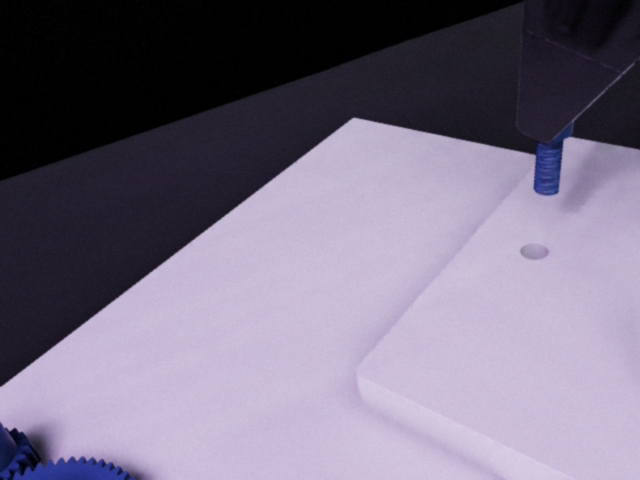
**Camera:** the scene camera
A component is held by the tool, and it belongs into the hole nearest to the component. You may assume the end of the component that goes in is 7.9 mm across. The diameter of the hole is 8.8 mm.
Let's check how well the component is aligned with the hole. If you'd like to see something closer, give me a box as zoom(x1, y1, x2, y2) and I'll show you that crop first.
zoom(450, 90, 620, 260)
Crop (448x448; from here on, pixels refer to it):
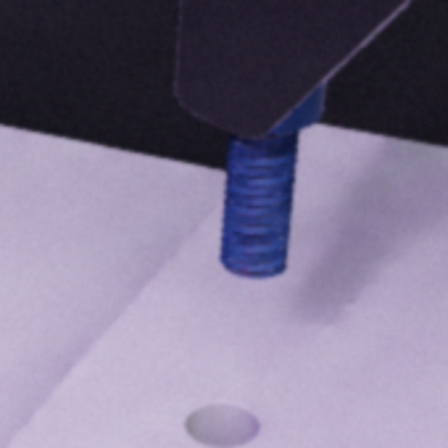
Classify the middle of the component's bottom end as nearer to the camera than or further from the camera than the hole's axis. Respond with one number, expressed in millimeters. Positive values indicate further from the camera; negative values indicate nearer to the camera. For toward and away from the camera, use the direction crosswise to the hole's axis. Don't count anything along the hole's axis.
7.1
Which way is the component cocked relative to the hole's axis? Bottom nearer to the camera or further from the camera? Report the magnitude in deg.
Nearer, 6°
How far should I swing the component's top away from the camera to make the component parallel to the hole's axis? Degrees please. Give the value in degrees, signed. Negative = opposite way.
-6
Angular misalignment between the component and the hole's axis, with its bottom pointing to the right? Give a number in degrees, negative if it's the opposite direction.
-2
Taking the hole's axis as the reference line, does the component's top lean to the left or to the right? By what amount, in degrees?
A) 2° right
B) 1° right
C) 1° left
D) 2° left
A
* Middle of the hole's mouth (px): x=222, y=424
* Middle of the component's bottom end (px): x=252, y=263
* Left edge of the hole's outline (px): x=185, y=422
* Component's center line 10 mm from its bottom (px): x=259, y=190
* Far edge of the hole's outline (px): x=223, y=402
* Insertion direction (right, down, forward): [0.16, 0.79, 0.59]
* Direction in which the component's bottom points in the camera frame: [0.10, 0.84, 0.53]
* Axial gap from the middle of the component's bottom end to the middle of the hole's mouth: 19.8 mm
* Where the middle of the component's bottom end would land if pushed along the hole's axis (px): x=246, y=391
